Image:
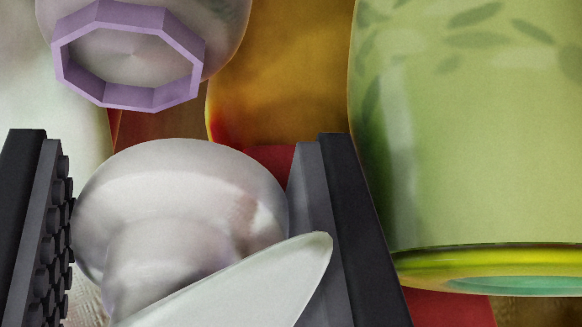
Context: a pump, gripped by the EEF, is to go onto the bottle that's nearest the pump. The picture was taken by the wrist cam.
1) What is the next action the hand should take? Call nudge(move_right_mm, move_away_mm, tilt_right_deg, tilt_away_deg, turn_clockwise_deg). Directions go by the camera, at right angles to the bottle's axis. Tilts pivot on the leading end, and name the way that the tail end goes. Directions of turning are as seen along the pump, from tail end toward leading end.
nudge(-12.3, -1.2, 2, 20, 0)
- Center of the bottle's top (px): (127, 71)
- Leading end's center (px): (186, 212)
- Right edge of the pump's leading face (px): (287, 225)
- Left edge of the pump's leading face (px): (81, 198)
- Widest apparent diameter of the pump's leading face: 207 px
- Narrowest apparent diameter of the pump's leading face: 143 px
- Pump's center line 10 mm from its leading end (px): (180, 266)
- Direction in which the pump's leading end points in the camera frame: [0.01, -0.58, 0.82]
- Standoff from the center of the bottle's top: 23.3 mm
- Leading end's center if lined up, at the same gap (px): (103, 199)
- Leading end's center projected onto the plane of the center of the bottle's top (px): (198, 85)
